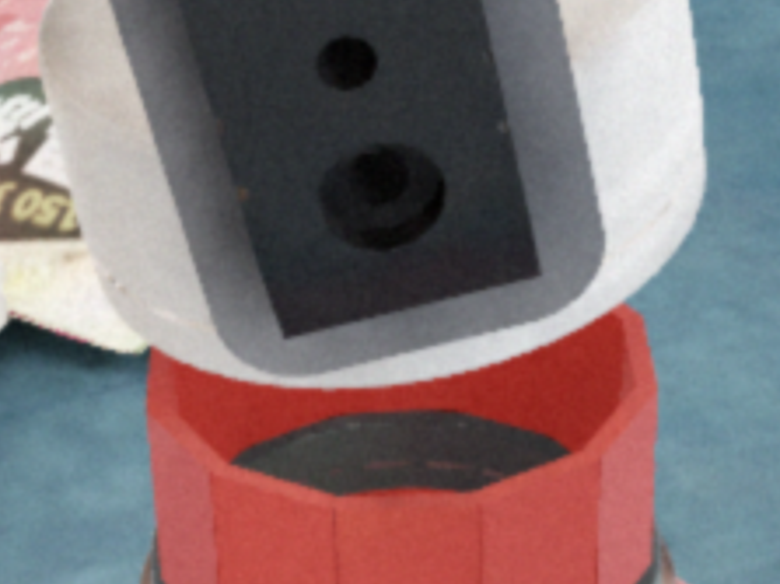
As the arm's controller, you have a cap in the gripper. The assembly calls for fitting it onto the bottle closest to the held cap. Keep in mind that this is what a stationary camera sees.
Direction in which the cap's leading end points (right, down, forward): [0.20, 0.78, 0.60]
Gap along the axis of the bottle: 11.3 mm
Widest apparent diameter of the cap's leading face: 616 px
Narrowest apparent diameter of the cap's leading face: 333 px
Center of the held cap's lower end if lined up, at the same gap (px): (393, 216)
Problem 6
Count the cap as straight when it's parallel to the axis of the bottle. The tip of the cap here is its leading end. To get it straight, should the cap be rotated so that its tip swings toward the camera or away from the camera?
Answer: Toward the camera
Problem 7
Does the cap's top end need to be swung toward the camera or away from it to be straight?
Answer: The top end needs to be swung away from the camera.
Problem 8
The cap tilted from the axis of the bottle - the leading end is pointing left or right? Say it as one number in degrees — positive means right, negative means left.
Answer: 7
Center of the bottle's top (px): (397, 362)
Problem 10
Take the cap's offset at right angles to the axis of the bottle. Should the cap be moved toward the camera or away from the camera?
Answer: toward the camera
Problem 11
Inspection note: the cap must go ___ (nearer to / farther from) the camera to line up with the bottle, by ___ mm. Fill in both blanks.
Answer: Nearer to, 1.6 mm
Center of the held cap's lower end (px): (394, 203)
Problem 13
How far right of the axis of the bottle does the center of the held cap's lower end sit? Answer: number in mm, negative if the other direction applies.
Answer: 0.1
